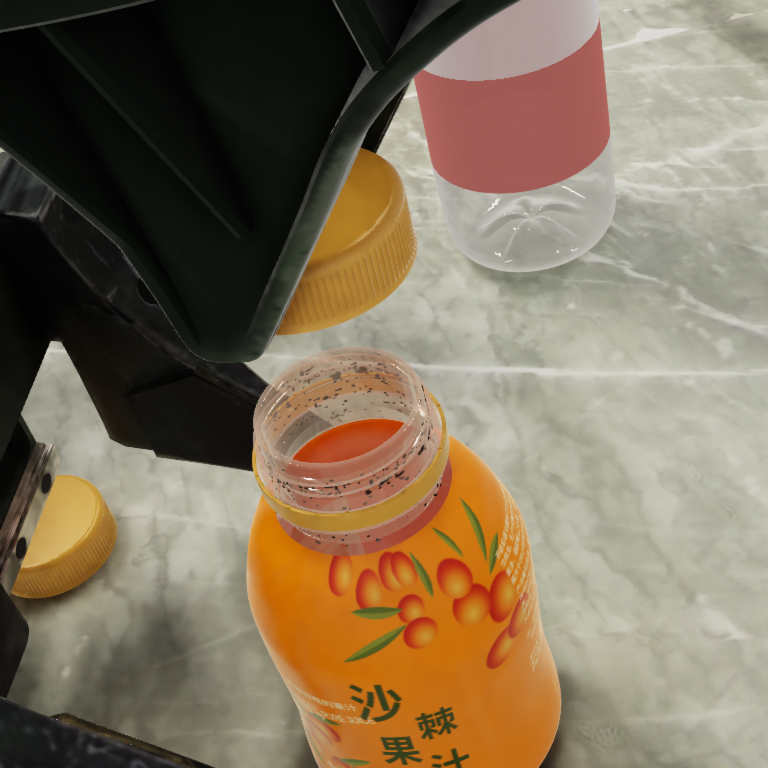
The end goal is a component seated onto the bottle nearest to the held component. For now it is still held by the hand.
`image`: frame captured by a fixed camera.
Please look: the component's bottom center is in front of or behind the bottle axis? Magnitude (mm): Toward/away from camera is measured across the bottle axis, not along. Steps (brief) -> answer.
Bottom at (307, 261), bottle at (336, 404)
Gap along the axis ≈ 34.5 mm
Pushed straight on, it lands at (349, 397)
Its miss has a component of 2.7 px away from the viewer
Scale that way ≈ 3.39 px/mm
Offset = 2.7 / 3.39 = 0.8 mm
Answer: 0.8 mm behind
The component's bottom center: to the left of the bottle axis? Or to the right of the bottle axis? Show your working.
Bottom at (307, 261), bottle at (336, 404)
Gap along the axis ≈ 34.5 mm
Pushed straight on, it lands at (349, 397)
Its miss has a component of 14.1 px to the right
Scale that way ≈ 5.05 px/mm
Offset = 14.1 / 5.05 = 2.8 mm
Answer: right
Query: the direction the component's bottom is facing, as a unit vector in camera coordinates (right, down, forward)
[0.19, 0.72, 0.66]
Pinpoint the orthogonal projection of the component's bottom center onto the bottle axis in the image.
(293, 268)
